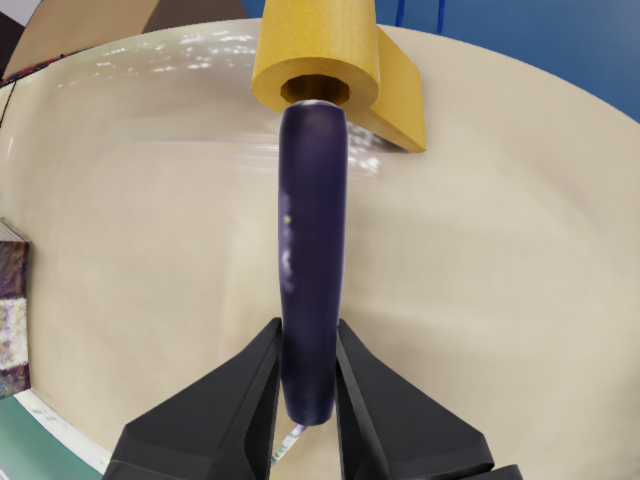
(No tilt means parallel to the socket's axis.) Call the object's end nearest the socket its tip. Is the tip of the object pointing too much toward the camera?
Yes
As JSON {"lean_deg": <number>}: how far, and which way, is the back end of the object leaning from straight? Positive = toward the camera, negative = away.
{"lean_deg": -13}
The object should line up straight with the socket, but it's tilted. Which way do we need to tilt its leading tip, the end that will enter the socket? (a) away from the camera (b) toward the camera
a
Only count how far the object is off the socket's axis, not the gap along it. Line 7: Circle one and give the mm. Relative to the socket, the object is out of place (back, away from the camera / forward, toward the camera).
Forward, toward the camera, 3.9 mm
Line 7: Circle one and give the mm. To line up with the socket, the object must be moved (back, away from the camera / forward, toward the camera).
Back, away from the camera, 3.9 mm
